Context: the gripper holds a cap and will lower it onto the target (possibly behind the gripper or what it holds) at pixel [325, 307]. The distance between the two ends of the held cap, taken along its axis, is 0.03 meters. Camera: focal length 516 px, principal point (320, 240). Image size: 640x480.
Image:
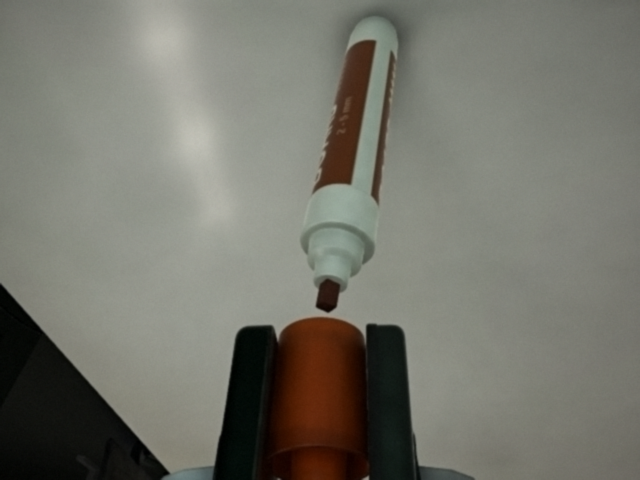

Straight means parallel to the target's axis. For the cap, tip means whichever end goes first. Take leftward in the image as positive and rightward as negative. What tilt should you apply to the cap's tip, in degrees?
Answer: -8°
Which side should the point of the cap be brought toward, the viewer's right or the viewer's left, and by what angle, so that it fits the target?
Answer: The viewer's right, 8°
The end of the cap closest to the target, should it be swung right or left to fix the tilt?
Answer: It should be swung right.
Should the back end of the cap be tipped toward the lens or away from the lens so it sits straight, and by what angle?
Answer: Away from the lens, 4°
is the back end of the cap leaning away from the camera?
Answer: no
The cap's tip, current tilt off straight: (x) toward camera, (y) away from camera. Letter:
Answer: y
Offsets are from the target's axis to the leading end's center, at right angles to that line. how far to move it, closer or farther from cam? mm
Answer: closer, 1.9 mm
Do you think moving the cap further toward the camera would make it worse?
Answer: No
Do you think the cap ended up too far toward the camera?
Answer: No
